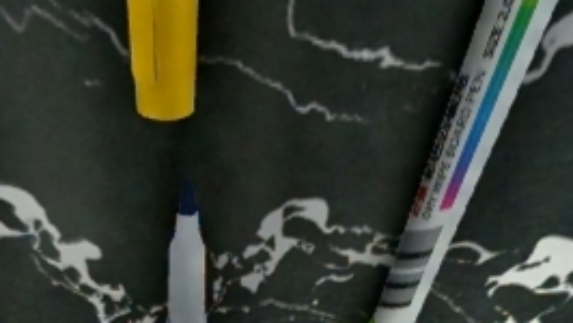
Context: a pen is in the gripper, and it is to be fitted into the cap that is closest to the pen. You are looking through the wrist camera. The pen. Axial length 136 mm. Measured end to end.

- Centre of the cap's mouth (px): (165, 109)
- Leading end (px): (188, 178)
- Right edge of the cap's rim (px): (189, 109)
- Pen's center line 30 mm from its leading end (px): (186, 295)
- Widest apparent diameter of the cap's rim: 48 px
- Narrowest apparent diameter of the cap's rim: 19 px
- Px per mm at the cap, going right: 5.2
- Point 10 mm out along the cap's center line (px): (166, 158)
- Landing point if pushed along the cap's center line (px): (188, 118)
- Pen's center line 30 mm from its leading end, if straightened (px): (187, 291)
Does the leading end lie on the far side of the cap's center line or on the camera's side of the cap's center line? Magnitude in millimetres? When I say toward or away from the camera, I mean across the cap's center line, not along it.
Camera's side, 4.5 mm
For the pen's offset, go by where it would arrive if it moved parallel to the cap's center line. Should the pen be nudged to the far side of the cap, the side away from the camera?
Yes
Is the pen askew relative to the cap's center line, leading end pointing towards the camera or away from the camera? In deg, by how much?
Away, 3 deg
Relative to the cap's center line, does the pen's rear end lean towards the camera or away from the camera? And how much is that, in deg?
Towards, 3 deg
